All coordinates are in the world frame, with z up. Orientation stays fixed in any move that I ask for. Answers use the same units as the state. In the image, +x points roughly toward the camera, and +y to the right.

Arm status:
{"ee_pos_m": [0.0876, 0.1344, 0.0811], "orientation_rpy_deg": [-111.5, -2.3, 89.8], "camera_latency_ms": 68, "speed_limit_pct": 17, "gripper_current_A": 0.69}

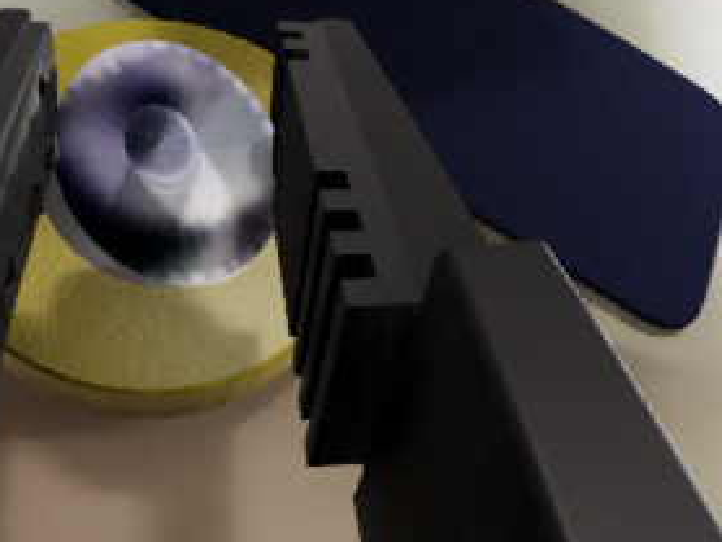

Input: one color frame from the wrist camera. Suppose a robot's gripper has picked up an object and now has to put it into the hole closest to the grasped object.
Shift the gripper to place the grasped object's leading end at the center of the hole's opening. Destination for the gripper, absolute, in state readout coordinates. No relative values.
[0.0729, 0.1310, 0.0578]
